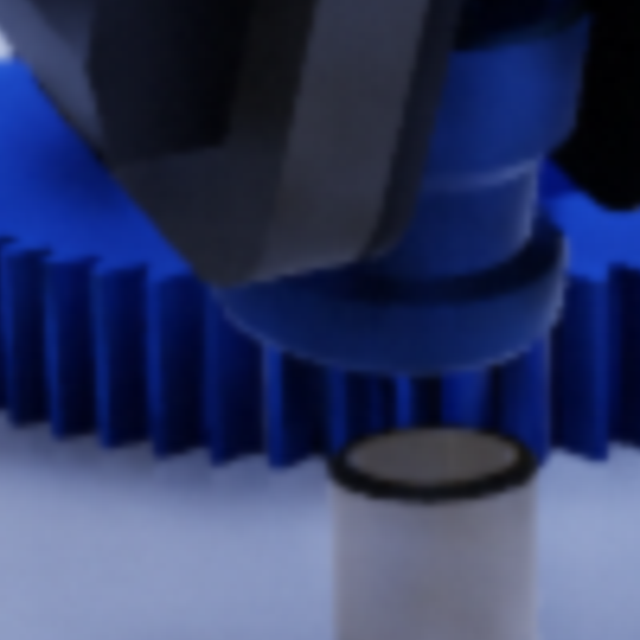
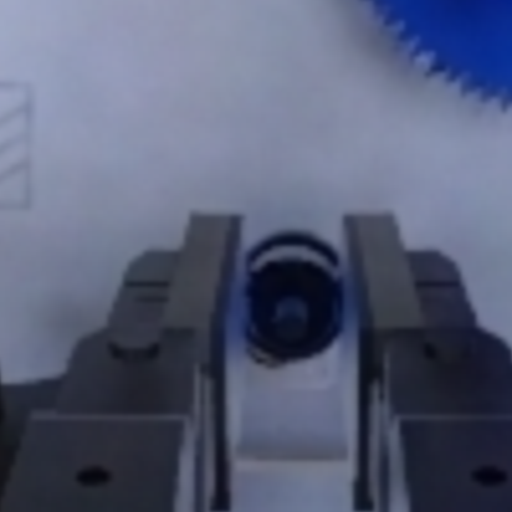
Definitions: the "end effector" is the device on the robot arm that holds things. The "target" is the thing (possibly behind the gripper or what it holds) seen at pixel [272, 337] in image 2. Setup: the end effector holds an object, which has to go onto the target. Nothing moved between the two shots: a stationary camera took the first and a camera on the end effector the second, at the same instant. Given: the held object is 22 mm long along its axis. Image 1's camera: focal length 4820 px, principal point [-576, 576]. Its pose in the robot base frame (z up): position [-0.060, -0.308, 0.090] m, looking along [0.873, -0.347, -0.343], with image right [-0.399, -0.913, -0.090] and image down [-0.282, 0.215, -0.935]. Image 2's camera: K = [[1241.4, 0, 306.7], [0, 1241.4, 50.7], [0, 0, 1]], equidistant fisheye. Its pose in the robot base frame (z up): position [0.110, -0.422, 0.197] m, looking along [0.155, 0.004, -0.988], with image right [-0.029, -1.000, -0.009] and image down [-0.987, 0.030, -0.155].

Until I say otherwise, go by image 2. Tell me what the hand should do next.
Tilt the object's back end 13° toward the top of the picture, pivoting on its leading end. Shift the object 2.9 mm left and 8.3 mm toward the bottom of the picture. Then push it straight on.
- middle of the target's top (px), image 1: [432, 455]
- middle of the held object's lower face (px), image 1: [380, 297]
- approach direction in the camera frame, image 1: [0.09, 0.93, 0.34]
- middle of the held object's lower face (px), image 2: [292, 279]
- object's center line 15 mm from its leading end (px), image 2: [291, 310]
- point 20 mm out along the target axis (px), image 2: [266, 349]
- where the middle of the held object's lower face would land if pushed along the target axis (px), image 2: [293, 278]
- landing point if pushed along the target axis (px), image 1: [382, 389]
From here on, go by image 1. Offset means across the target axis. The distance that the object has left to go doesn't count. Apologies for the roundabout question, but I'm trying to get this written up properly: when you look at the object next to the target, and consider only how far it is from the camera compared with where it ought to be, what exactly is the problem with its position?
It's too far from the camera
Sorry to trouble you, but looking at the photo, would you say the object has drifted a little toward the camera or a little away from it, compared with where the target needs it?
away
